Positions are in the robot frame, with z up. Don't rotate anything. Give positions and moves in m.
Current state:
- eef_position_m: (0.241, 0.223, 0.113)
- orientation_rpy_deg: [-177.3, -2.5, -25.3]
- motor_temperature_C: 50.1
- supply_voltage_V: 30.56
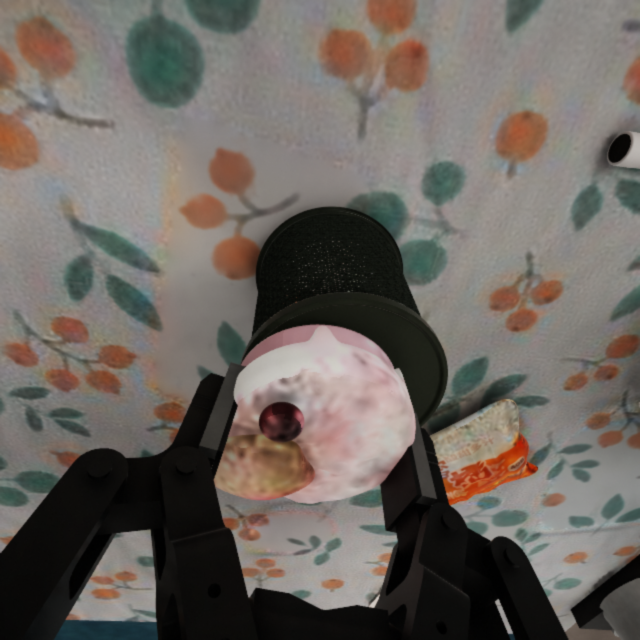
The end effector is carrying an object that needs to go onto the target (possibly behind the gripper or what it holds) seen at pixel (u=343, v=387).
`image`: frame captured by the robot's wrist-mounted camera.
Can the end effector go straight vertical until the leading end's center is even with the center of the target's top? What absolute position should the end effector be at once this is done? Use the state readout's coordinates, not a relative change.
(0.241, 0.223, 0.109)

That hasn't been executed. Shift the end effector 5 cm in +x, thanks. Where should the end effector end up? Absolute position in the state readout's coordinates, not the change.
(0.291, 0.223, 0.113)
